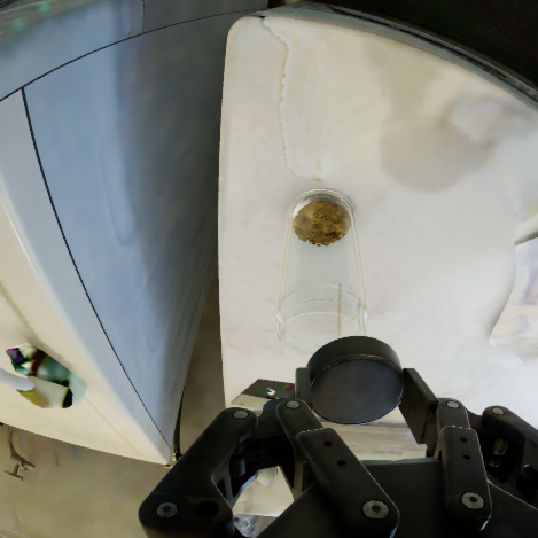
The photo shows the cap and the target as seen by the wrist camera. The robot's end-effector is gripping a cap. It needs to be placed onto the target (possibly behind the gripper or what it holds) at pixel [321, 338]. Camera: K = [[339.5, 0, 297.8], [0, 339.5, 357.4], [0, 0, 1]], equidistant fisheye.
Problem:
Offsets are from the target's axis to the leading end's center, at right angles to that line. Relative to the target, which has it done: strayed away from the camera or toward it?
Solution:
away
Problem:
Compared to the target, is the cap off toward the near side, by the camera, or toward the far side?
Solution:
Toward the far side, 14 mm.
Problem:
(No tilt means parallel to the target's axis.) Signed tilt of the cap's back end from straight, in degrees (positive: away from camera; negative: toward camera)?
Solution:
-19°
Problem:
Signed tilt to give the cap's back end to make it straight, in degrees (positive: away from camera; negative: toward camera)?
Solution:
+19°
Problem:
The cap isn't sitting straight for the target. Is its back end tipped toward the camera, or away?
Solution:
Toward
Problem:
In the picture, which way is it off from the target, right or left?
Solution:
right
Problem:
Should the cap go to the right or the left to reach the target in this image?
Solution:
The left
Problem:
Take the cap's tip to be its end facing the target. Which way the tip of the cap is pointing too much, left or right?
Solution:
It points too much to the left.
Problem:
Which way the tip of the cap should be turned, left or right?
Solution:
It should be turned to the right.
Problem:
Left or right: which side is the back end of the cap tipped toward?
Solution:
Right
